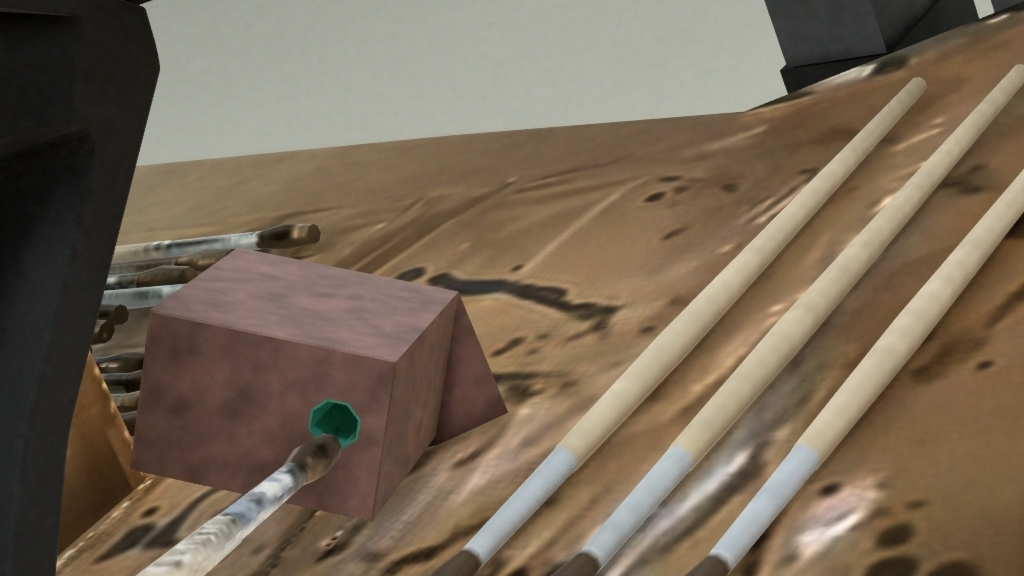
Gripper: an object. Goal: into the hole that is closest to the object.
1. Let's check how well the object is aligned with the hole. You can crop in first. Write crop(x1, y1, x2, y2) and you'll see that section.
crop(250, 360, 410, 520)
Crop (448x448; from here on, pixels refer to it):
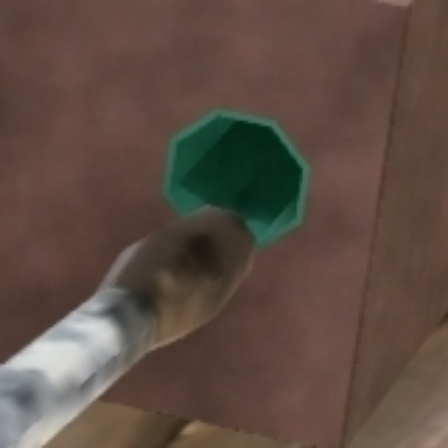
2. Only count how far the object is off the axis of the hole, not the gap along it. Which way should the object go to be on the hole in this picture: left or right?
left
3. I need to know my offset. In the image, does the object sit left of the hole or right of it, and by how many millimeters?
Right of it, 1.5 mm
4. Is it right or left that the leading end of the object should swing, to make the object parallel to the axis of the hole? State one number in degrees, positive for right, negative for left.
-2.5
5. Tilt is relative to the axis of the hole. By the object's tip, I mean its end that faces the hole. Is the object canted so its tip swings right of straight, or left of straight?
Right
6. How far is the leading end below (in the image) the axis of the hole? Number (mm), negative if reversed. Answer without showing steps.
0.5
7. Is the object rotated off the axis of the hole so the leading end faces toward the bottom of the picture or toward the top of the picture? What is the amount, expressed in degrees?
2.4° down
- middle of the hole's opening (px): x=236, y=180
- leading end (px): x=216, y=244
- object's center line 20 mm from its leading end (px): x=96, y=343
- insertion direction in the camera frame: [0.17, -0.22, 0.96]
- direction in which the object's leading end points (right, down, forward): [0.22, -0.17, 0.96]
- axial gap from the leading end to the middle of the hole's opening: 9.9 mm
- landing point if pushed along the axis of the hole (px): x=263, y=191
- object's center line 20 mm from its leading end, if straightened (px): x=114, y=361
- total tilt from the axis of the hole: 3.5°
